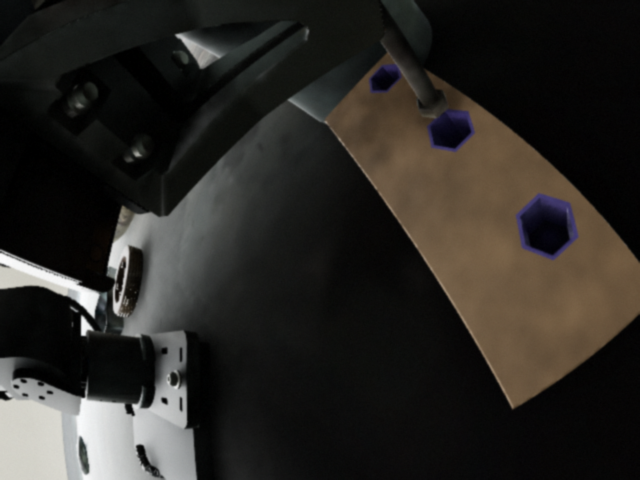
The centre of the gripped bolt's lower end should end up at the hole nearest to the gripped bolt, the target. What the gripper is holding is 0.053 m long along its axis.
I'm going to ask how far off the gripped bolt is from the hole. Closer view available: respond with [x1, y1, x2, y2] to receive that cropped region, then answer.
[290, 30, 470, 210]
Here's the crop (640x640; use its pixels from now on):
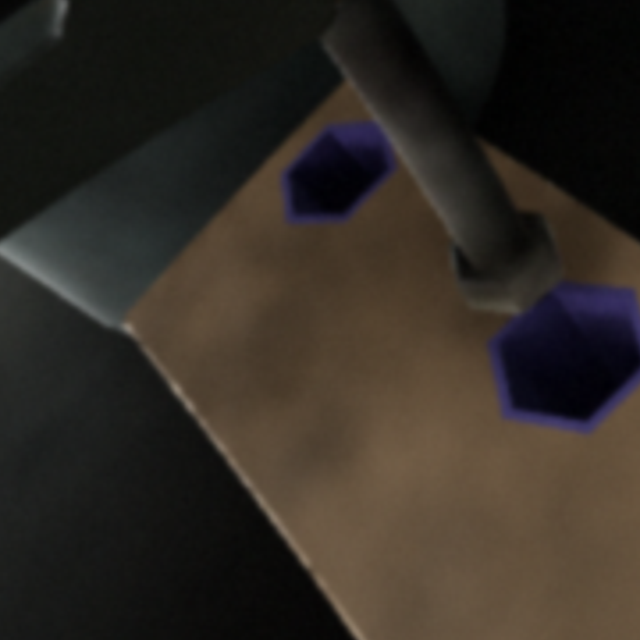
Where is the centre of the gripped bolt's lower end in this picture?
(515, 276)
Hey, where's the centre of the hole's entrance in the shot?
(569, 353)
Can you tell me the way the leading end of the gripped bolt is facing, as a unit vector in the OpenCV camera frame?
[0.60, 0.29, 0.74]
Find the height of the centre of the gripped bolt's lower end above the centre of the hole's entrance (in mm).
3.2
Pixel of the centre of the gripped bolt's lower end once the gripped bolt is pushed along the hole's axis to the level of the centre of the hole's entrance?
(532, 297)
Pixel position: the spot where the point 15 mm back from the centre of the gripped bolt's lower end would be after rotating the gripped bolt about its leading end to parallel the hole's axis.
(422, 161)
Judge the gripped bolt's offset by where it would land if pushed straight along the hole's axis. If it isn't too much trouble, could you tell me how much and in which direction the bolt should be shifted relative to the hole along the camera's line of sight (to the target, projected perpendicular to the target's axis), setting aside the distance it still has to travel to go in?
7.0 mm toward the camera
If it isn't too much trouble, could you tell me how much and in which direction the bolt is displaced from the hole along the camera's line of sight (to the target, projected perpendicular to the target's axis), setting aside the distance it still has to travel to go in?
7.0 mm away from the camera
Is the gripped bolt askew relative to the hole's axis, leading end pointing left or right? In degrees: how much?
6° left
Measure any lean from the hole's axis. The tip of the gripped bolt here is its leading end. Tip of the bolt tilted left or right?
Left
